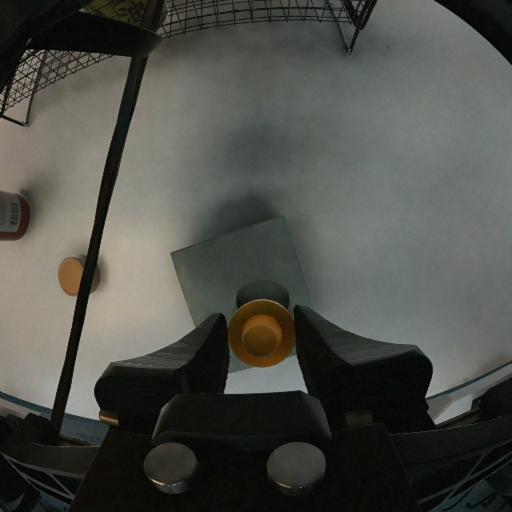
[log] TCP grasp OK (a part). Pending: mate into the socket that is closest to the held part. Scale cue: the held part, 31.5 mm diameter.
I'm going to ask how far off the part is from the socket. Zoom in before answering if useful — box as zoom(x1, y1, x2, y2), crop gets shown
zoom(180, 260, 350, 430)
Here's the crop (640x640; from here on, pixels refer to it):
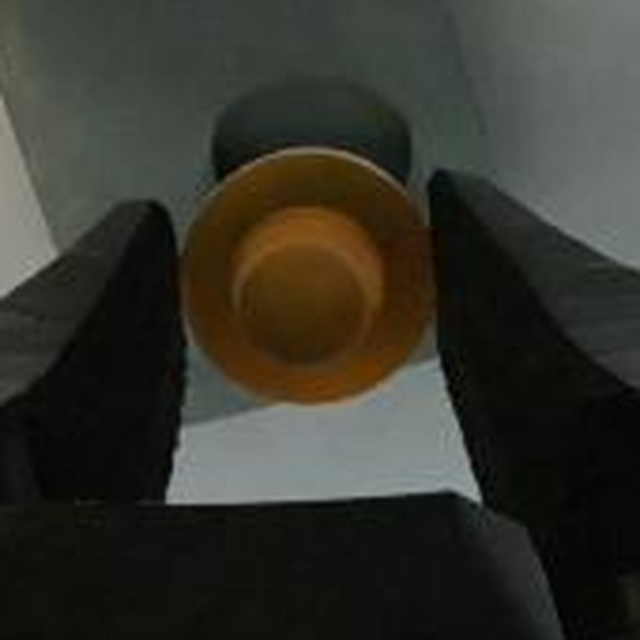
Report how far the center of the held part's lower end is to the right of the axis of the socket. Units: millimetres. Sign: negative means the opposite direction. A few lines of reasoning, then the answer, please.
Leading end at (311, 265), socket at (311, 189)
Gap along the axis ≈ 27.7 mm
Pushed straight in, it lands at (311, 210)
Its miss has a component of 0.7 px to the right
Scale that way ≈ 6.29 px/mm
Offset = 0.7 / 6.29 = 0.1 mm
Final answer: 0.1
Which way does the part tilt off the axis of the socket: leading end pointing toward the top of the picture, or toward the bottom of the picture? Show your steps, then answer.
Leading end at (311, 265)
30 mm back along its center line: (305, 292)
If it were straight, that would be at (309, 357)
The difference has a component of 61.7 px toward the top of the picture
At about 8.86 px/mm, that's 61.7 / 8.86 = 7.0 mm
Its rear end leans asin(7.0 / 30) = 13° that way, so its leading end points toward the bottom of the picture
Final answer: down
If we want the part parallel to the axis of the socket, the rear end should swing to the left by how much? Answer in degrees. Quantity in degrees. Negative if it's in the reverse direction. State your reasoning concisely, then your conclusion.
Leading end at (311, 265)
30 mm back along its center line: (305, 292)
If it were straight, that would be at (309, 357)
The difference has a component of 4.7 px to the left
At about 9.76 px/mm, that's 4.7 / 9.76 = 0.5 mm
Its rear end leans asin(0.5 / 30) = 1° that way, so its leading end points to the right
Final answer: -1
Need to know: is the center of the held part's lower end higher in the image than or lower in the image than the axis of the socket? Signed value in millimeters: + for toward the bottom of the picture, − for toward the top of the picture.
3.5
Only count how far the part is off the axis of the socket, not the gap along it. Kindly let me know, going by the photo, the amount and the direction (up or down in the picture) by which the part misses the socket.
Down, 3.5 mm
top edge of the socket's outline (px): (311, 73)
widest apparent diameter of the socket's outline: 235 px
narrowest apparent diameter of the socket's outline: 224 px
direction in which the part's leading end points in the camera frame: [0.04, 0.19, 0.98]
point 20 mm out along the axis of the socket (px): (310, 225)
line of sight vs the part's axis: 5°
